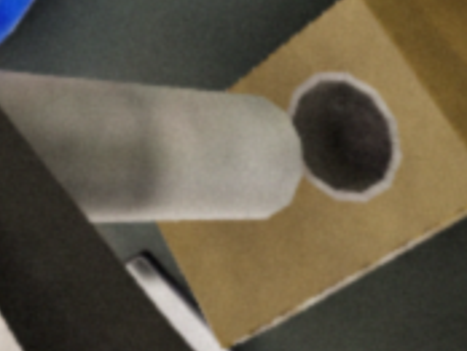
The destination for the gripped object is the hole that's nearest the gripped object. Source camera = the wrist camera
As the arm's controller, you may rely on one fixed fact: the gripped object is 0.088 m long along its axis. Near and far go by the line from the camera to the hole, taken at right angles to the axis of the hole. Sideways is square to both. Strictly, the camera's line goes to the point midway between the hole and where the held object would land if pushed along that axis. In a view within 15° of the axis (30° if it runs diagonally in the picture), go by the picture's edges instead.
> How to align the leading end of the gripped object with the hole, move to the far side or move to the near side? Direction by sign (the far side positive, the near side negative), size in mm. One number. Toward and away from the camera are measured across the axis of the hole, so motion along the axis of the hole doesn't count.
3

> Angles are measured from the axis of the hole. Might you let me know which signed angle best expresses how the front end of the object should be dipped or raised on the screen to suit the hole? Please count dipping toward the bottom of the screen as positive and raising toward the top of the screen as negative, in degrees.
-9.9°

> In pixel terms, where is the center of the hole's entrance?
[340, 136]

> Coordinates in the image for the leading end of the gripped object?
[260, 155]

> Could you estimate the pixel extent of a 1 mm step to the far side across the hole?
5.8

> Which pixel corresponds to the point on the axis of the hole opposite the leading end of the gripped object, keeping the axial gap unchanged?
[246, 161]

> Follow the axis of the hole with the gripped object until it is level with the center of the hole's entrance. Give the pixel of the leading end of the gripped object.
[354, 130]
